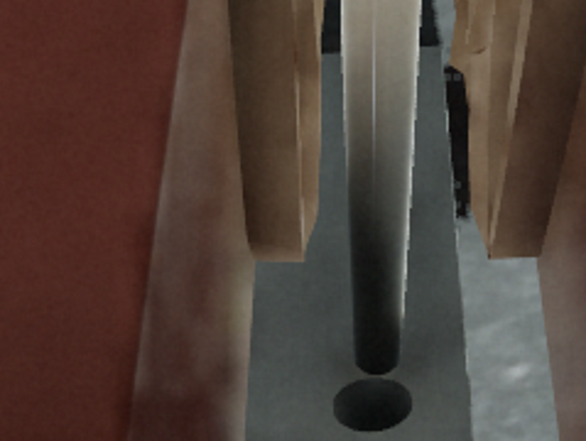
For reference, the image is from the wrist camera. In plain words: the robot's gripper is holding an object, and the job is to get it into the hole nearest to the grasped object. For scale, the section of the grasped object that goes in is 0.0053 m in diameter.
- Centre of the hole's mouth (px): (372, 404)
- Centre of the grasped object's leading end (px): (376, 366)
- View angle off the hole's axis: 43 degrees
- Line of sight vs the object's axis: 36 degrees
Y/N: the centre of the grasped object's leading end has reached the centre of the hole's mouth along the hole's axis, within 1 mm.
Yes
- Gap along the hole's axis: 0.3 mm
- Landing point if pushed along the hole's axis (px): (377, 368)
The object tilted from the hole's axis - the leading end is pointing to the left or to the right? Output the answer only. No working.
Left
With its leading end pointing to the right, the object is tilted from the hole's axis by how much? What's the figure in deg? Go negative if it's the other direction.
-4
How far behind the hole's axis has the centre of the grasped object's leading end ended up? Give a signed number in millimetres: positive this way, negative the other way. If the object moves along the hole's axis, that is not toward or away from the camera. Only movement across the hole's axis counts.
4.6
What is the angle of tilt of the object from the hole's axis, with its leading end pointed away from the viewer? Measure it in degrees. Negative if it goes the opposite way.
9
